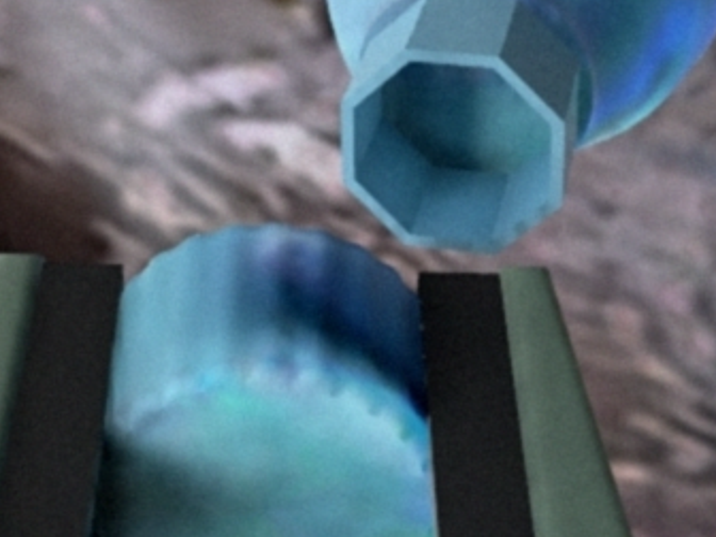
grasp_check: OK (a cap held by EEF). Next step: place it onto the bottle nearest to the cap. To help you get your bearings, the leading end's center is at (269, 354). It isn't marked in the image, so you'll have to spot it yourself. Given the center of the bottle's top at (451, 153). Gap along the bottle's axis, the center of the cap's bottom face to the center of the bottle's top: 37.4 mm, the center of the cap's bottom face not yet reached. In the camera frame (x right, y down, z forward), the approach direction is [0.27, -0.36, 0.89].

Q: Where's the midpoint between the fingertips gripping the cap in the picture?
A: (269, 361)
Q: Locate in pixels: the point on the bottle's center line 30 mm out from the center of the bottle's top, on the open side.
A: (401, 301)
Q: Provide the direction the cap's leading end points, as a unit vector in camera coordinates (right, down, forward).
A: [0.04, -0.48, 0.88]
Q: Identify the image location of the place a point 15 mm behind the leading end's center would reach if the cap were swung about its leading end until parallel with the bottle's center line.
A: (227, 452)
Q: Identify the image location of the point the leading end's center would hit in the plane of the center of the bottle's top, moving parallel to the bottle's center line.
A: (352, 164)
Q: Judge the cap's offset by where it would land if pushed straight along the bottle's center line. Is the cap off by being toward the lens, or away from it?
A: Away from the lens, 6 mm.
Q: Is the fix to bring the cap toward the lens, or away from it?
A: Toward the lens, 6 mm.
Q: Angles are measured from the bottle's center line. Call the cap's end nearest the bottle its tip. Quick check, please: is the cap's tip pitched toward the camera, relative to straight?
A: Yes
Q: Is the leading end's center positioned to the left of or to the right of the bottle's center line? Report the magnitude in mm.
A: left, 10 mm
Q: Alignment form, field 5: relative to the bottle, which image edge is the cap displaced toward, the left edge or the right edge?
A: Left edge
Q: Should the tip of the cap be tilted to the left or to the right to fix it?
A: The tip should be tilted to the right.
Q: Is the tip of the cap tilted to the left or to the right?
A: The tip is tilted to the left.
